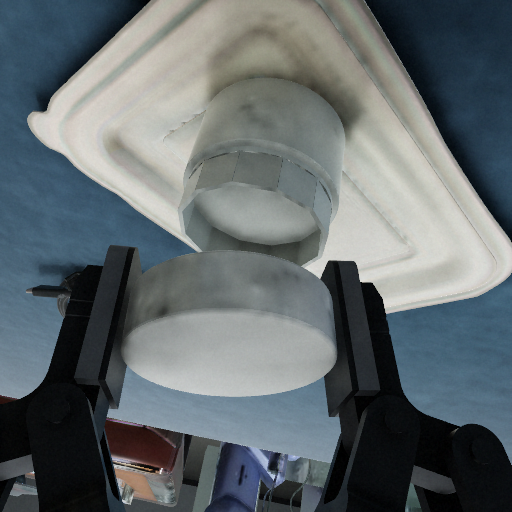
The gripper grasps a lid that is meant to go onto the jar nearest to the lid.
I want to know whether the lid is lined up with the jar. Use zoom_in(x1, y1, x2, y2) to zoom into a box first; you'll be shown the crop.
zoom_in(80, 110, 380, 410)
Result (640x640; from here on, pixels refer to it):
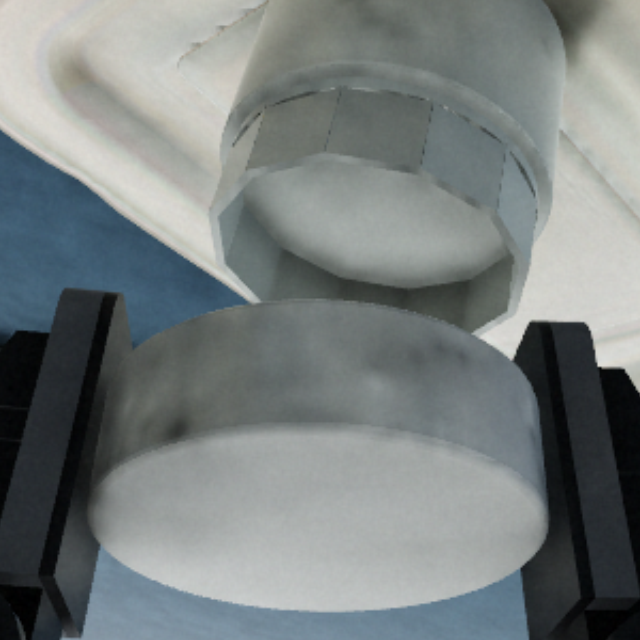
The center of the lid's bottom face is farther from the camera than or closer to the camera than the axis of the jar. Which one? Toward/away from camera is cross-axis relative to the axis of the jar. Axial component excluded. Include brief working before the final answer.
Leading end at (324, 419), jar at (366, 265)
Gap along the axis ≈ 28.2 mm
Pushed straight on, it lands at (363, 243)
Its miss has a component of 20.9 px closer to the camera
Scale that way ≈ 4.04 px/mm
Offset = 20.9 / 4.04 = 5.2 mm
So: closer
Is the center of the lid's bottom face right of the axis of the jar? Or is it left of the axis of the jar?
left
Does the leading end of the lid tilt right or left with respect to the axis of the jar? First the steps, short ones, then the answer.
Leading end at (324, 419)
10 mm back along its center line: (321, 492)
If it were straight, that would be at (307, 492)
The difference has a component of 12.9 px right
At about 8.24 px/mm, that's 12.9 / 8.24 = 1.6 mm
Its rear end leans asin(1.6 / 10) = 9° that way, so its leading end points left
So: left
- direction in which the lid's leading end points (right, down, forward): [0.01, -0.82, 0.57]
